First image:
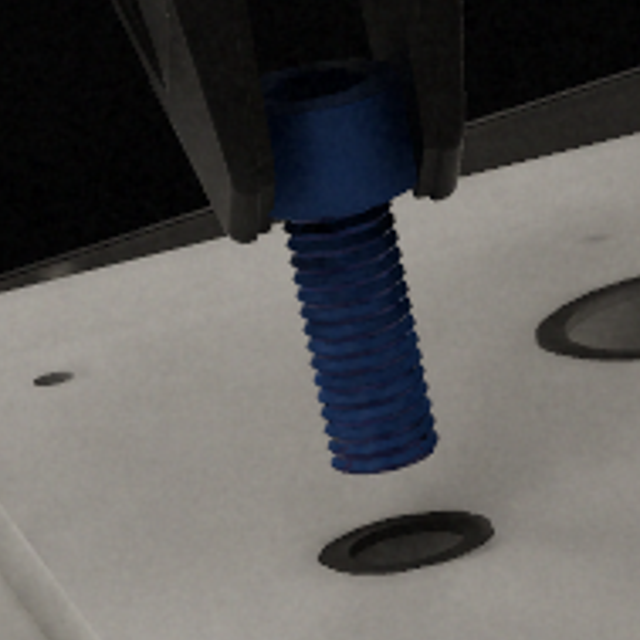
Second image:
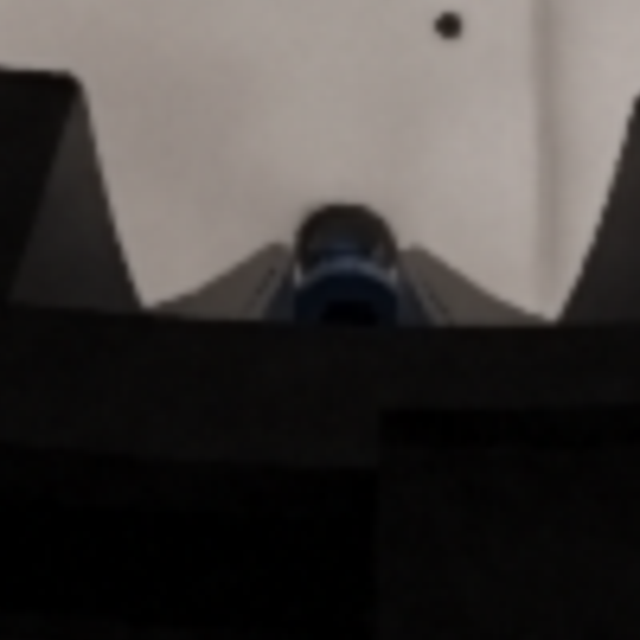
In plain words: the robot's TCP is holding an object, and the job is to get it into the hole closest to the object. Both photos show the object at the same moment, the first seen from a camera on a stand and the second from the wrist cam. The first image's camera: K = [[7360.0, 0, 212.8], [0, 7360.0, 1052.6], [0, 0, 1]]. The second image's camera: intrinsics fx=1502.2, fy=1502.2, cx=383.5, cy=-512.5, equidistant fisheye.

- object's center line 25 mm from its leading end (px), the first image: [330, 131]
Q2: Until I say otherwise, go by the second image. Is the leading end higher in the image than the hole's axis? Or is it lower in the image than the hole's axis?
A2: lower
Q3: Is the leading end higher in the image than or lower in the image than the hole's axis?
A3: lower
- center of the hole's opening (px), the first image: [406, 542]
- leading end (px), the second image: [346, 274]
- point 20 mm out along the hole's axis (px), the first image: [358, 284]
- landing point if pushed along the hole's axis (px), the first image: [400, 536]
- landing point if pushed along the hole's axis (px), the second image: [346, 264]
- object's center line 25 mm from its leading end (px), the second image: [343, 317]
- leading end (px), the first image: [385, 456]
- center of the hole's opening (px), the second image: [345, 251]
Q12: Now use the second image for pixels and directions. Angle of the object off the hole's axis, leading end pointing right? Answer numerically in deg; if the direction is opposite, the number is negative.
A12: 0.9
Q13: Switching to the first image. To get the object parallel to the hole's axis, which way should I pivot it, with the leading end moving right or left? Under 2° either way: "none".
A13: none
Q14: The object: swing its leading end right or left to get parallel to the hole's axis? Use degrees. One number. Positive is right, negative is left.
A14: 1.0
